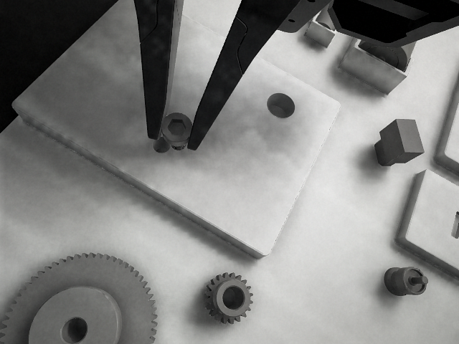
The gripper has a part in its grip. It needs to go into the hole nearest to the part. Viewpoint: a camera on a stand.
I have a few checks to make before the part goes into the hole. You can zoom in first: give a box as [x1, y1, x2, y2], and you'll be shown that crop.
[130, 70, 230, 170]
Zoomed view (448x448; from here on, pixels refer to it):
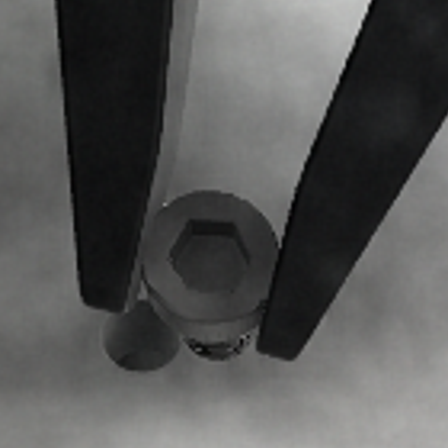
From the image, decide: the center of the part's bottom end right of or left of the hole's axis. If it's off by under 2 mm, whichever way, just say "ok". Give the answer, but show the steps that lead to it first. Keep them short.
Leading end at [218, 325], hole at [141, 335]
Gap along the axis ≈ 9.4 mm
Pushed straight in, it lands at [217, 360]
Its miss has a component of 75.1 px right
Scale that way ≈ 8.68 px/mm
Offset = 75.1 / 8.68 = 8.7 mm
Final answer: Right
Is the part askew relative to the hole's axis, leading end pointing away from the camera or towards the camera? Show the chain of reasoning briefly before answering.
If it were straight, the part would be seen about 26° from end-on
It's seen about 13° from end-on
Its rear end leans 26 - 13 = 13° towards the camera, so its leading end points away from the camera
Final answer: Away
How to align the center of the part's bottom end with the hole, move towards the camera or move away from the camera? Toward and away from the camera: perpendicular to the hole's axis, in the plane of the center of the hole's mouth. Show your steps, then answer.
Leading end at [218, 325], hole at [141, 335]
Gap along the axis ≈ 9.4 mm
Pushed straight in, it lands at [217, 360]
Its miss has a component of 26.2 px towards the camera
Scale that way ≈ 7.84 px/mm
Offset = 26.2 / 7.84 = 3.3 mm
Final answer: Away
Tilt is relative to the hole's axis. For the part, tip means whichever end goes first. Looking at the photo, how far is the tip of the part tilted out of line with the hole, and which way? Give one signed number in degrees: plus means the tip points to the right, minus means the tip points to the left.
3°
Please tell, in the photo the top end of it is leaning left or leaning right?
left
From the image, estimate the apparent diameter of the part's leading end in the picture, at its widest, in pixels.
75
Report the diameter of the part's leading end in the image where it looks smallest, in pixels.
72
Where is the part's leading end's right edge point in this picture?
[255, 324]
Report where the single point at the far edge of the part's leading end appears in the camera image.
[216, 288]
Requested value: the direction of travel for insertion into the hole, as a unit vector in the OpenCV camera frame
[-0.16, 0.35, 0.92]
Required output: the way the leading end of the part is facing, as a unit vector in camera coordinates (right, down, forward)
[-0.13, 0.13, 0.98]
